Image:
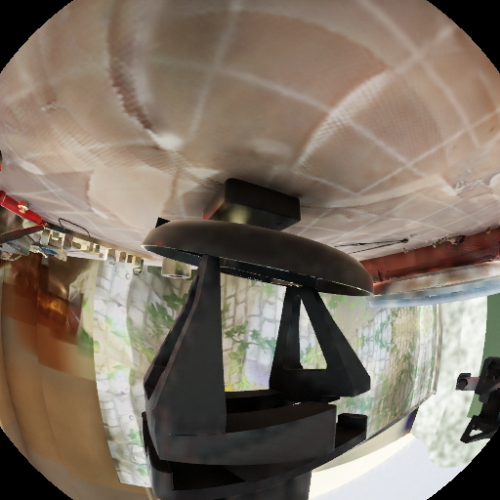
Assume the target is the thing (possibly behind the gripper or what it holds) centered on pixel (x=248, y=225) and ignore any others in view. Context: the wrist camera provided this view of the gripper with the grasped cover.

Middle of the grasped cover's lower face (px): (257, 252)
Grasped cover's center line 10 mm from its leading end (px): (253, 270)
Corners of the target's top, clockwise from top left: (226, 200), (304, 220), (261, 241), (199, 230)
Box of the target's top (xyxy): [199, 200, 304, 241]
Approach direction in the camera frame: [0.02, -0.97, 0.25]
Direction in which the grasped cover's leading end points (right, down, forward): [0.21, -0.96, 0.17]
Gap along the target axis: 15.8 mm
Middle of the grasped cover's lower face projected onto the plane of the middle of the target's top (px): (257, 227)
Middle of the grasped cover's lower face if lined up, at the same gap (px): (247, 251)
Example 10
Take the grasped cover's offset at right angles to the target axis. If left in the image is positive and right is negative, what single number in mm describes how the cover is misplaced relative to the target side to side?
-5.5 mm
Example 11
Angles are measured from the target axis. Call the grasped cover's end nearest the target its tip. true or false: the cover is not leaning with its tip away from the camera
true
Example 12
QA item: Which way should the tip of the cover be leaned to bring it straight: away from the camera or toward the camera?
The tip should be leaned 5° away from the camera.
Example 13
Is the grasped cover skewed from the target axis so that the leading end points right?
Yes
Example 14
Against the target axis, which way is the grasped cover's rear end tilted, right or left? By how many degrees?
11° left
